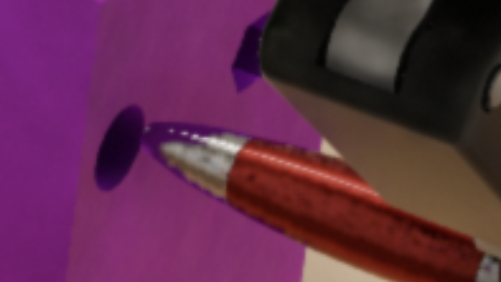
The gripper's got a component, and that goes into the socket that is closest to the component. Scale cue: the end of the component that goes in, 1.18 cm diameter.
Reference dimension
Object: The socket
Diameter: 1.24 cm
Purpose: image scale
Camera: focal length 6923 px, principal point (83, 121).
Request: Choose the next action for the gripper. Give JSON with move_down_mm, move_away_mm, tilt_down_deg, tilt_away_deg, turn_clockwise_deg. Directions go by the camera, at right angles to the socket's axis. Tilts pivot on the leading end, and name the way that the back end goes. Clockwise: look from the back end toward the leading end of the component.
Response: {"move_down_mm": 3.0, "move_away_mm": 3.5, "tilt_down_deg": 1, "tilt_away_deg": 1, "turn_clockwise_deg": 0}
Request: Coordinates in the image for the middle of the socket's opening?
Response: (119, 148)
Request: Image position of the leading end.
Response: (147, 134)
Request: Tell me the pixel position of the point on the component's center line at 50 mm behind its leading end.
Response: (473, 263)
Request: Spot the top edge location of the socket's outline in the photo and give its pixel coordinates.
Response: (137, 104)
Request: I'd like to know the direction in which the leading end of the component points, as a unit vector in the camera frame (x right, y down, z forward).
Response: [-0.84, -0.33, 0.43]
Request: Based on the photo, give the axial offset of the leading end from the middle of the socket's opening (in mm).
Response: 5 mm
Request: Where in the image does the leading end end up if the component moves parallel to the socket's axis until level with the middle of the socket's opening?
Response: (118, 122)
